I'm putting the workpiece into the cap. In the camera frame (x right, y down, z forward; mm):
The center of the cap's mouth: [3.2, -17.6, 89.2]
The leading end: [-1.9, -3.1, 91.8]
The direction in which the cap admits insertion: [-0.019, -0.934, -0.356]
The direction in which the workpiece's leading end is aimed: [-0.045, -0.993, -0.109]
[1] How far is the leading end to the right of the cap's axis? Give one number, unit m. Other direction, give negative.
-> -0.005
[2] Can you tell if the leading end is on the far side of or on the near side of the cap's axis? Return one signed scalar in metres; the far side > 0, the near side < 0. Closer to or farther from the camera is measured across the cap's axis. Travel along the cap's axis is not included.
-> -0.003
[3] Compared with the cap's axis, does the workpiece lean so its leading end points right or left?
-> left
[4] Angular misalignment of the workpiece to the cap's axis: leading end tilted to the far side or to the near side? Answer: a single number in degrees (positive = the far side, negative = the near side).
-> 15
